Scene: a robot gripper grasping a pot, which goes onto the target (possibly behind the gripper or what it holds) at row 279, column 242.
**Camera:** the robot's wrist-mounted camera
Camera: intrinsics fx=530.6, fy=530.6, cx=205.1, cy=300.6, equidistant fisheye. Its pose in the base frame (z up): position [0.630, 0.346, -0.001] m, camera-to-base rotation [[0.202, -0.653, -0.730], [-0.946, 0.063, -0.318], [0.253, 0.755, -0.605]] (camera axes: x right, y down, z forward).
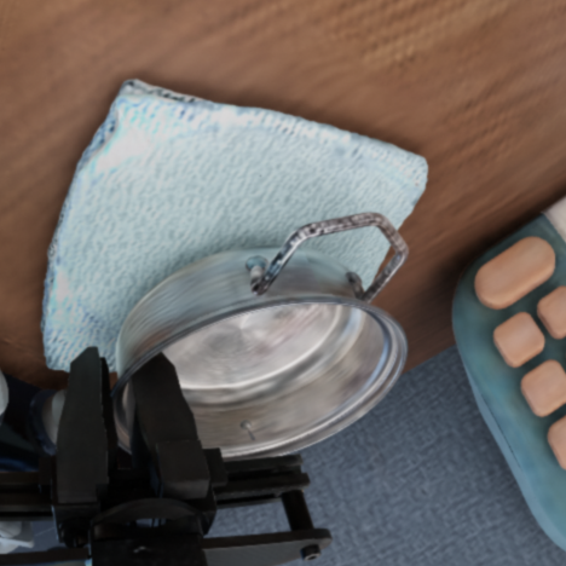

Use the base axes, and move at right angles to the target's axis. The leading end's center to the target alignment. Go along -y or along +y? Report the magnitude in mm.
+y, 2 mm
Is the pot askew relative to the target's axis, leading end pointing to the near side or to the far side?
Far side
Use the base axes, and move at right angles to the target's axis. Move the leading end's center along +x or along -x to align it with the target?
+x
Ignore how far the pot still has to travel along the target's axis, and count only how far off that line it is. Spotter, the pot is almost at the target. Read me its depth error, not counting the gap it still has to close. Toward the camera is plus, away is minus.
-16 mm
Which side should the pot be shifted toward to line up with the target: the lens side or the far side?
the lens side
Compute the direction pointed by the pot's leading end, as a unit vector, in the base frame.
[-0.01, -0.07, -1.00]
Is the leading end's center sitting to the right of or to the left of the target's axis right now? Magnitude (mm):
Left, 7 mm
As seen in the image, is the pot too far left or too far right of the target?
Too far left
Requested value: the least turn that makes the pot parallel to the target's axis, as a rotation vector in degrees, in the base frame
[4, -1, 0]
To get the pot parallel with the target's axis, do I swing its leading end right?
No
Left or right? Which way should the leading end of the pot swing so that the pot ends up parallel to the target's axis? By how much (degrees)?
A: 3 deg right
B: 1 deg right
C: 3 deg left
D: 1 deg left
C
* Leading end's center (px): [240, 327]
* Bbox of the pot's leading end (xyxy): [125, 242, 348, 389]
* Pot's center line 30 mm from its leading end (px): [261, 398]
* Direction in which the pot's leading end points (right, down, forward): [-0.19, -0.75, 0.63]
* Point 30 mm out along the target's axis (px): [270, 350]
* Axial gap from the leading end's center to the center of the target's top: 7 mm
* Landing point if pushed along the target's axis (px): [234, 311]
